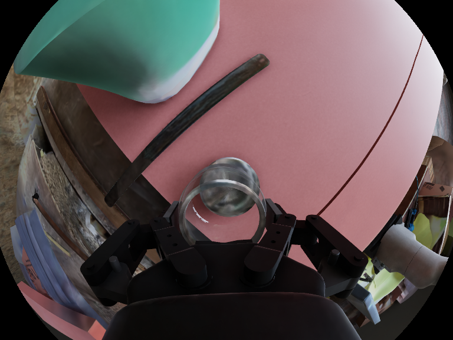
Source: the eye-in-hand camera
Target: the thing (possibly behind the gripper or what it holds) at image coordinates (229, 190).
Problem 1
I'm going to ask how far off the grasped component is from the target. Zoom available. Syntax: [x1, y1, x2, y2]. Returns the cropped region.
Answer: [190, 130, 290, 230]
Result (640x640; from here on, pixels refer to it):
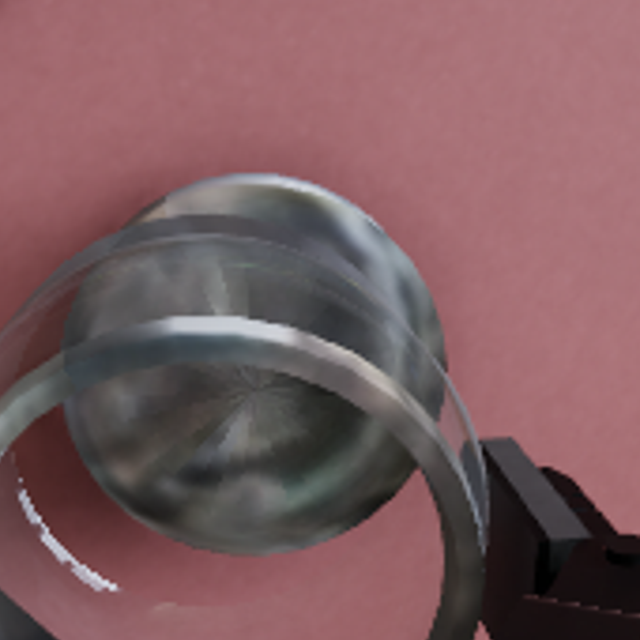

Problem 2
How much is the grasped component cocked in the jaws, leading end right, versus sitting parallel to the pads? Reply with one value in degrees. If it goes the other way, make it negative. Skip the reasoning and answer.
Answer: 0.8

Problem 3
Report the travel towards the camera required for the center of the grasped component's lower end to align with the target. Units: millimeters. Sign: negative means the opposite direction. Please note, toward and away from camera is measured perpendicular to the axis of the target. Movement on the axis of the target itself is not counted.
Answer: 6.8

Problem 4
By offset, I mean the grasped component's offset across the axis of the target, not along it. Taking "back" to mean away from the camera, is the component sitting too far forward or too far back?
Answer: too far back

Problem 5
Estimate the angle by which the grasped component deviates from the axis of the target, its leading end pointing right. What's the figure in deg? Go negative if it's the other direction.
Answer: -0.9
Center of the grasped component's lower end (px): (207, 432)
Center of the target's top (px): (253, 387)
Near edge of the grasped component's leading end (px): (203, 225)
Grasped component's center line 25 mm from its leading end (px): (206, 486)
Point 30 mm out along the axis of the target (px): (258, 448)
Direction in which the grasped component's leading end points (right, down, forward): [-0.02, -0.16, 0.99]
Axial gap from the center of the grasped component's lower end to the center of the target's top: 3.6 mm
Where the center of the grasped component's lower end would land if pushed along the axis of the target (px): (207, 425)
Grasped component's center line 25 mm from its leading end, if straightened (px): (204, 488)
